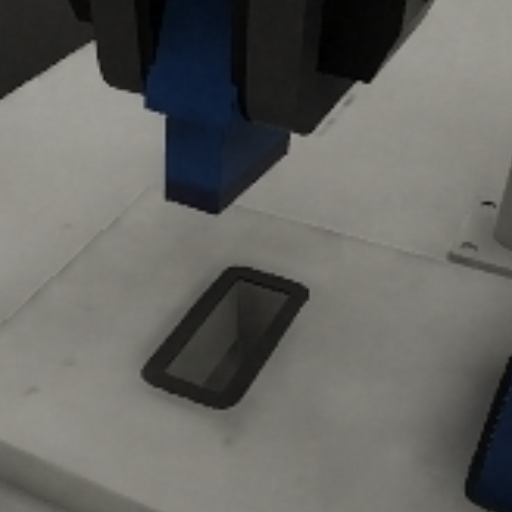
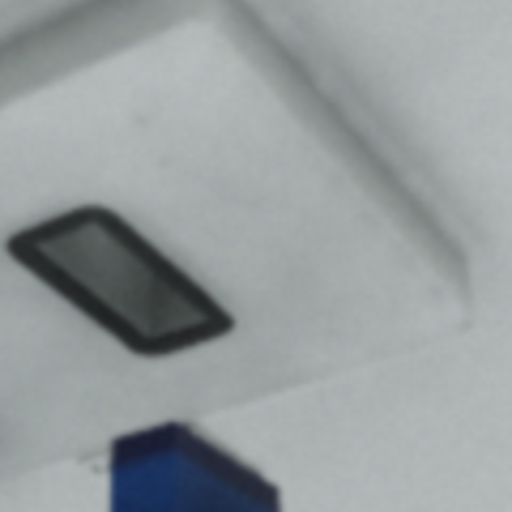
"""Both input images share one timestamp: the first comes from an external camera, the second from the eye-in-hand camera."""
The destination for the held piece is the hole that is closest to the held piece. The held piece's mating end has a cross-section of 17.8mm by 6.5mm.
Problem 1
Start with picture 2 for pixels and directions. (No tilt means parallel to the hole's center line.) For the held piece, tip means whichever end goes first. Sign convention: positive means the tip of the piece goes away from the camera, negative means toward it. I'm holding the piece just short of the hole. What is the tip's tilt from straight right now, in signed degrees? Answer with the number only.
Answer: -5
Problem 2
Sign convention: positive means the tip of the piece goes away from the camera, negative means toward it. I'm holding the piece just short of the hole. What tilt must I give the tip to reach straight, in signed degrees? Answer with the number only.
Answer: 5
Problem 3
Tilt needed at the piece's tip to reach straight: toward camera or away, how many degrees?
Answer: Away, 5°
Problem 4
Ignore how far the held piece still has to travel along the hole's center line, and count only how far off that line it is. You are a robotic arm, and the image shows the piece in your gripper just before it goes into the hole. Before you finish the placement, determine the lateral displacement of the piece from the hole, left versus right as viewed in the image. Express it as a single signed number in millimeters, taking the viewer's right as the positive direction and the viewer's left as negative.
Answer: +7.3 mm
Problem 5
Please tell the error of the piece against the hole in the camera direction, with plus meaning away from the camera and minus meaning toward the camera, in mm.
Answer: +3.7 mm
